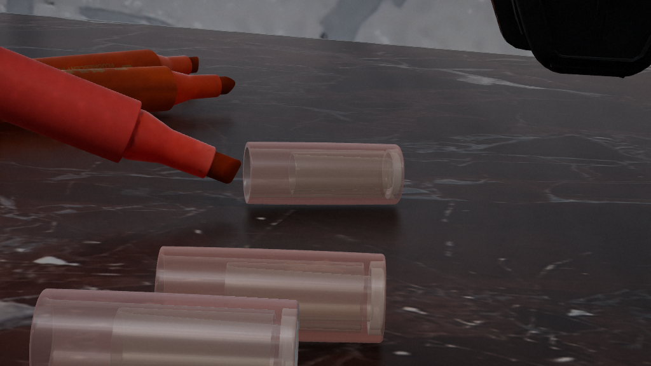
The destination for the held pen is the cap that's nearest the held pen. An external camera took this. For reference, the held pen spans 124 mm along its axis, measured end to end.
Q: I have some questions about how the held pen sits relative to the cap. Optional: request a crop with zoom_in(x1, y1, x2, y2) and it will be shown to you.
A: zoom_in(150, 90, 320, 260)
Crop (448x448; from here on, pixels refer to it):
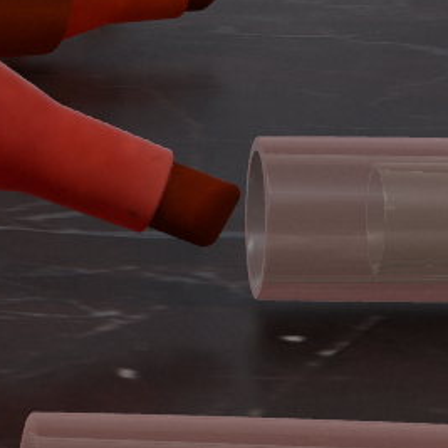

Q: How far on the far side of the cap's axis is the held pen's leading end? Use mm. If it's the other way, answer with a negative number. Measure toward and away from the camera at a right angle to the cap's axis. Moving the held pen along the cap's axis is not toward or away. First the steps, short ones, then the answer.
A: Leading end at x=231, y=220, cap at x=255, y=218
Gap along the axis ≈ 2.4 mm
Pushed straight in, it lands at x=258, y=220
Its miss has a component of 2.9 px towards the camera
Scale that way ≈ 1.55 px/mm
Offset = 2.9 / 1.55 = 1.9 mm
So: -1.9

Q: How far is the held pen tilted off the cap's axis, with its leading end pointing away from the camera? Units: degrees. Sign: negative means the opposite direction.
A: 4

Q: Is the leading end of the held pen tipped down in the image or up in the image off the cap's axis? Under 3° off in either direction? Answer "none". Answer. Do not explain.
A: Down
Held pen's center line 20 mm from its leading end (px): x=15, y=137
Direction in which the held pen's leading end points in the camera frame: [0.90, 0.35, 0.26]
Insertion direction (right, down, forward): [0.98, 0.00, 0.20]
